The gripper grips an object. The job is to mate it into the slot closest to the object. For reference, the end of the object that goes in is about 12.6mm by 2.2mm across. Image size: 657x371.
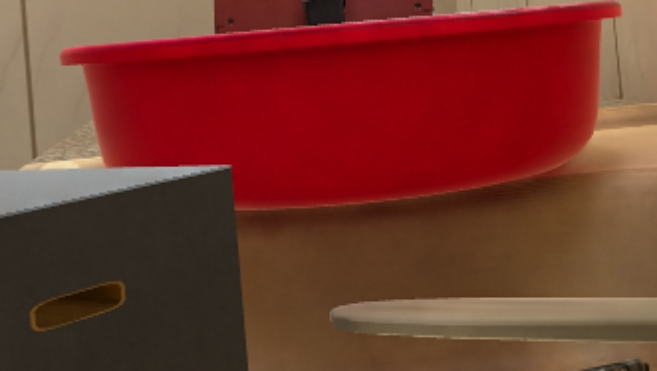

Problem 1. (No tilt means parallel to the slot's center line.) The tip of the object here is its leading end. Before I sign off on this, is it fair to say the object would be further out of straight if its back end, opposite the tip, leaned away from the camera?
Yes

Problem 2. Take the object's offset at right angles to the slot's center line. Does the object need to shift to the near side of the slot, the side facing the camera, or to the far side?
near

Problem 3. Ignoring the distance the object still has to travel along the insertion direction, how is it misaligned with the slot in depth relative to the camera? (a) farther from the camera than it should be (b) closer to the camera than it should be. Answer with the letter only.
a

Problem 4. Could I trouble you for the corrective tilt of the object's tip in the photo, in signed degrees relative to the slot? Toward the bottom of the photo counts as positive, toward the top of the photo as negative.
-2°
